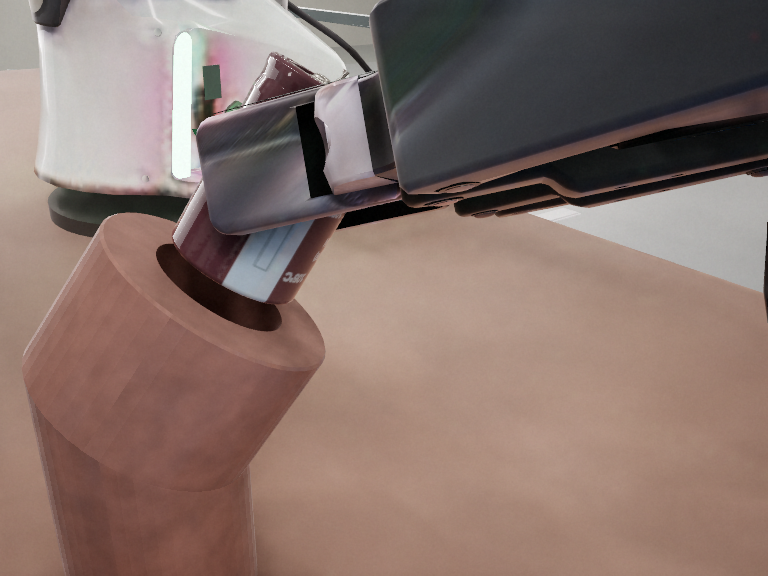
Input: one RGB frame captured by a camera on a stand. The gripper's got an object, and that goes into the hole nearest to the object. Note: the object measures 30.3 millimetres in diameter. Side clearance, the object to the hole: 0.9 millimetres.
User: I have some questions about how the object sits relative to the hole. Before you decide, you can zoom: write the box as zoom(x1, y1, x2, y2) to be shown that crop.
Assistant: zoom(110, 80, 490, 460)
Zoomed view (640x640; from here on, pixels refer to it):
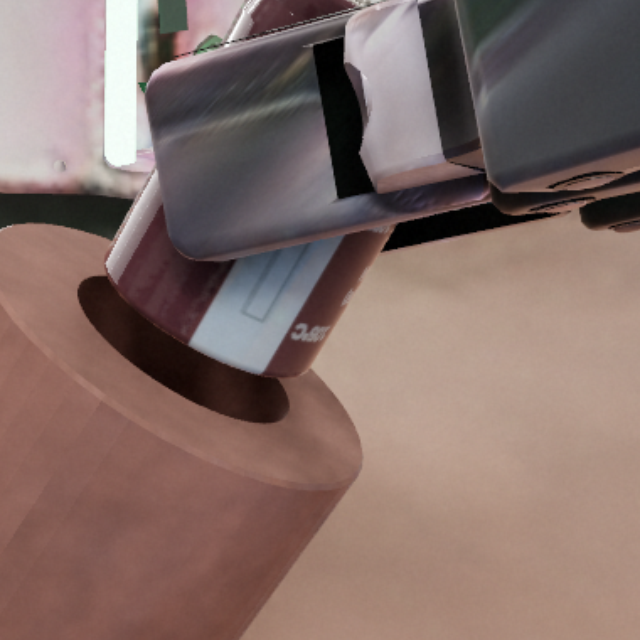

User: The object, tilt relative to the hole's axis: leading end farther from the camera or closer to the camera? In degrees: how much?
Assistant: Closer, 1 degree

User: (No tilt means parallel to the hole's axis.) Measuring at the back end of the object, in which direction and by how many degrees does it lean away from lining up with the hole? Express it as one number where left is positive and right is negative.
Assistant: +3°
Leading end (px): [206, 316]
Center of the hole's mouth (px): [187, 347]
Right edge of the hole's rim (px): [288, 411]
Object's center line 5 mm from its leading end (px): [224, 285]
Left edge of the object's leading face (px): [103, 258]
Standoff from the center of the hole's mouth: 5 mm
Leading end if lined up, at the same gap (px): [207, 317]
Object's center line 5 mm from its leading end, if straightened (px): [226, 286]
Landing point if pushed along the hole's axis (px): [186, 347]
